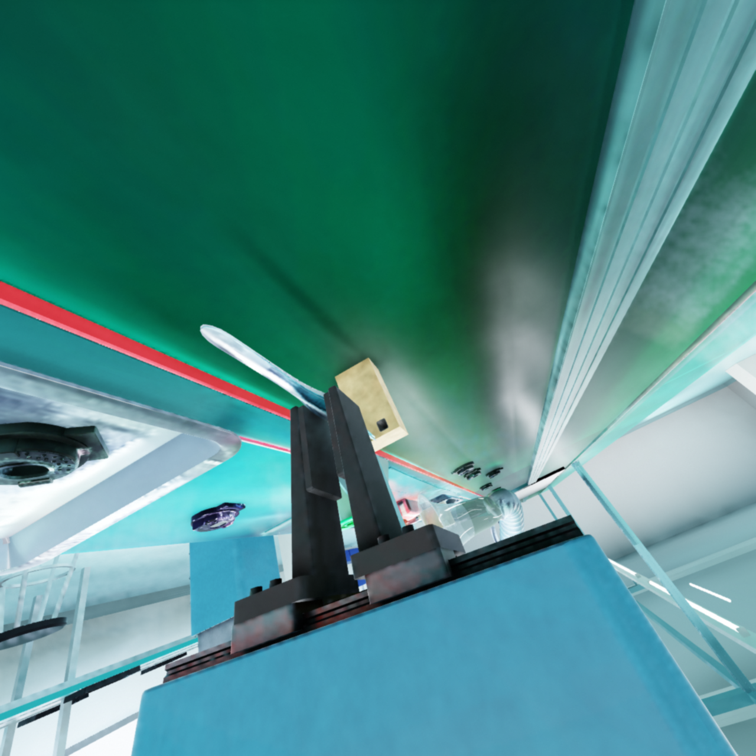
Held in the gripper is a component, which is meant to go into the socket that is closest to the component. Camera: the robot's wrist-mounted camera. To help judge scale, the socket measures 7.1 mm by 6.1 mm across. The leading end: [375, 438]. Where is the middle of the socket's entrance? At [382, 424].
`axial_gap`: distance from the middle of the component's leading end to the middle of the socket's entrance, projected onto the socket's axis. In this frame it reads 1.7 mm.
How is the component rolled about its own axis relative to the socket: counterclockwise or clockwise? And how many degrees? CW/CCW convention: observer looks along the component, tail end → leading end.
Can't tell exactly from this view: somewhere between 7.0° clockwise and 32.0° counterclockwise. I'd look again from closer, or from another side.
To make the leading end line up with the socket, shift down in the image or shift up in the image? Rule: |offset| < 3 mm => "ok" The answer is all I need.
Up
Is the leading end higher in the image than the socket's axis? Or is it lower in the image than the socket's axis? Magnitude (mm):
9.2 mm lower
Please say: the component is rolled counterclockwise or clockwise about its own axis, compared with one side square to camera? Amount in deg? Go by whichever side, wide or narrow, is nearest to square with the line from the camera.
Can't tell exactly from this view: somewhere between 58.0° clockwise and 19.0° clockwise. I'd look again from closer, or from another side.
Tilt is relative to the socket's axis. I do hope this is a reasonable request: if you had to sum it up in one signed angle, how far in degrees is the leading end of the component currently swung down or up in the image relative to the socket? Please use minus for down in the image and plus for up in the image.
-2.7°
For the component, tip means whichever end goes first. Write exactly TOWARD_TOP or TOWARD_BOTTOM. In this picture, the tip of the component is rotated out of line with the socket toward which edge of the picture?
TOWARD_BOTTOM
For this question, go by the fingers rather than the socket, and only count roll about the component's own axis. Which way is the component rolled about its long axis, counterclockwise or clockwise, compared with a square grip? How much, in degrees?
Hard to tell from this view: probably between 14.0° clockwise and 25.0° counterclockwise. A closer look or another angle would help.
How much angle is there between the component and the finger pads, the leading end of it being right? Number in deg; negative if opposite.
0.7
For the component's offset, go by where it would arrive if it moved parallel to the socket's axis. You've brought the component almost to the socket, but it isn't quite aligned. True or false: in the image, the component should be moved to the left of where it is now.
False
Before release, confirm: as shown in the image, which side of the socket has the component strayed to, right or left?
Left
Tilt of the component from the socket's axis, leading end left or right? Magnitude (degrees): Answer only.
3.9° right
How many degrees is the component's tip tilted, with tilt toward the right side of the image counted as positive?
3.9°
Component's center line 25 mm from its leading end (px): [357, 426]
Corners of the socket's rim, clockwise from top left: [376, 422], [384, 418], [388, 427], [380, 431]
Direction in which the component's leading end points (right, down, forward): [0.42, 0.44, 0.80]
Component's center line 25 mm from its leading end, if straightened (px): [359, 428]
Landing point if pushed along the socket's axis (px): [376, 439]
